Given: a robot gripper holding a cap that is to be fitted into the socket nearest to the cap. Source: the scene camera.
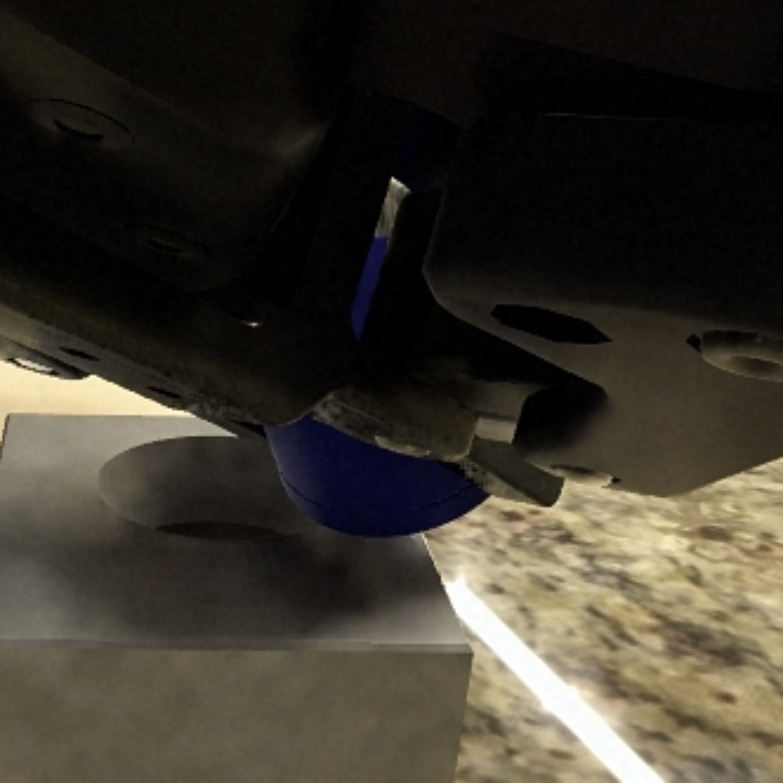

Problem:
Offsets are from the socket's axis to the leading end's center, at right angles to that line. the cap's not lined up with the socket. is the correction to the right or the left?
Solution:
to the left

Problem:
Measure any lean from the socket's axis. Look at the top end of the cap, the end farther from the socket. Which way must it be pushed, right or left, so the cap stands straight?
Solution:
Right

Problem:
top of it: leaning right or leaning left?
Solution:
left

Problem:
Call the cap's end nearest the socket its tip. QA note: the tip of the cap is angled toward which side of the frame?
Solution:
Right

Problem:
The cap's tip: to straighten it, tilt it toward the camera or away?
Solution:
Toward, by 23.3°.

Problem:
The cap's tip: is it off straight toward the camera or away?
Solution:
Away, by 23.3°.

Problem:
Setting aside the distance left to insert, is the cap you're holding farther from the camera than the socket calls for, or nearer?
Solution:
Nearer

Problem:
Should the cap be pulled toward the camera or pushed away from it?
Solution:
pushed
